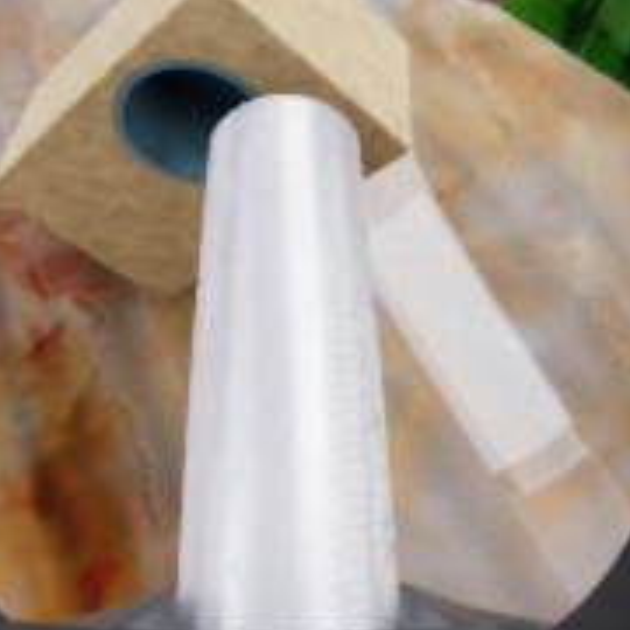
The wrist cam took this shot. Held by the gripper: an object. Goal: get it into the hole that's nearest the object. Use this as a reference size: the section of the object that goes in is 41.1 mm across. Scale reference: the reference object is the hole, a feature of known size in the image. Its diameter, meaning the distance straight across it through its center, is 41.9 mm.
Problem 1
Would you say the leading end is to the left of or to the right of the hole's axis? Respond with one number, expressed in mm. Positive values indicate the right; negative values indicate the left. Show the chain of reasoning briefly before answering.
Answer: Leading end at (284, 149), hole at (191, 124)
Gap along the axis ≈ 12.0 mm
Pushed straight in, it lands at (288, 120)
Its miss has a component of 94.3 px to the right
Scale that way ≈ 3.45 px/mm
Offset = 94.3 / 3.45 = 27.3 mm
Answer: 27.3
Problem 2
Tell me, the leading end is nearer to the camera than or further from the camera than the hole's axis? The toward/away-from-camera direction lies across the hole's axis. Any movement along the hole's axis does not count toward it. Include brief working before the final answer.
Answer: Leading end at (284, 149), hole at (191, 124)
Gap along the axis ≈ 12.0 mm
Pushed straight in, it lands at (288, 120)
Its miss has a component of 23.2 px nearer to the camera
Scale that way ≈ 2.56 px/mm
Offset = 23.2 / 2.56 = 9.1 mm
Answer: Nearer
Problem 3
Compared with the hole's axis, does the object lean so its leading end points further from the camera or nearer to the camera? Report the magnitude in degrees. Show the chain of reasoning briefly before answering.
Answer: If it were straight, the object would be seen about 43° from end-on
It's seen about 44° from end-on
Its tail end leans 44 - 43 = 1° further from the camera, so its leading end points nearer to the camera
Answer: 1° nearer
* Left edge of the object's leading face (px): (210, 139)
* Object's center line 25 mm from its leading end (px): (284, 218)
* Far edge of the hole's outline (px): (184, 173)
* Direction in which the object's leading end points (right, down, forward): [-0.02, -0.71, 0.71]
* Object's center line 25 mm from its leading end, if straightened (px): (275, 216)
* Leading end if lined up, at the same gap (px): (183, 152)
